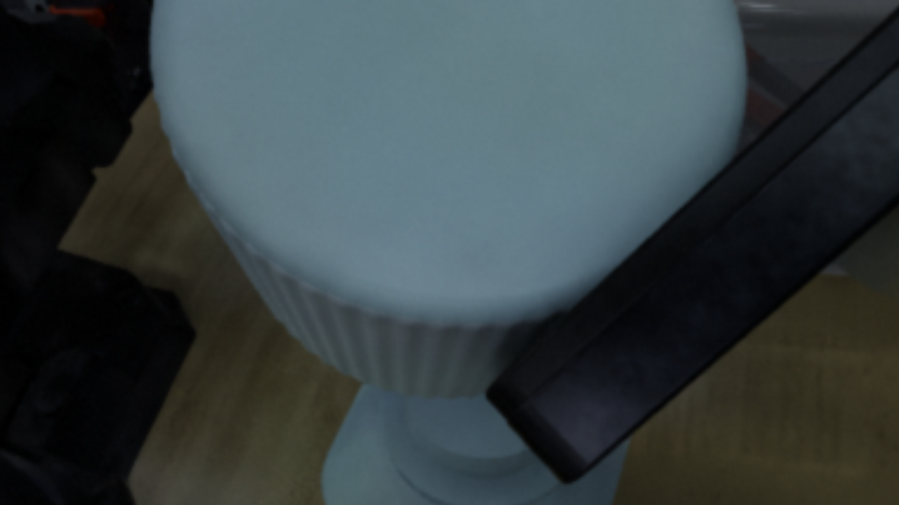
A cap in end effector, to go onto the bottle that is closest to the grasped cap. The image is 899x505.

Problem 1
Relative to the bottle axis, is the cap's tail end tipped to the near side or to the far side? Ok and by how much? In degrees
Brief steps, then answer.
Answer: If it were straight, the cap would be seen about 46° from end-on
It's seen about 32° from end-on
Its tail end leans 46 - 32 = 14° to the near side, so its lower end points to the far side
So: 14 deg to the near side
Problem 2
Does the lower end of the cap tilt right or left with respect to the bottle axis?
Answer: left
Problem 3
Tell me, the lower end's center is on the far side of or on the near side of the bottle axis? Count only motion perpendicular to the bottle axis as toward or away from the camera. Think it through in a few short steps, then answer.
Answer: Lower end at (441,208), bottle at (484,376)
Gap along the axis ≈ 33.8 mm
Pushed straight on, it lands at (451,368)
Its miss has a component of 8.8 px to the far side
Scale that way ≈ 5.42 px/mm
Offset = 8.8 / 5.42 = 1.6 mm
So: far side
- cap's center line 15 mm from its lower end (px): (453,93)
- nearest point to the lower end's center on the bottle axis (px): (494,219)
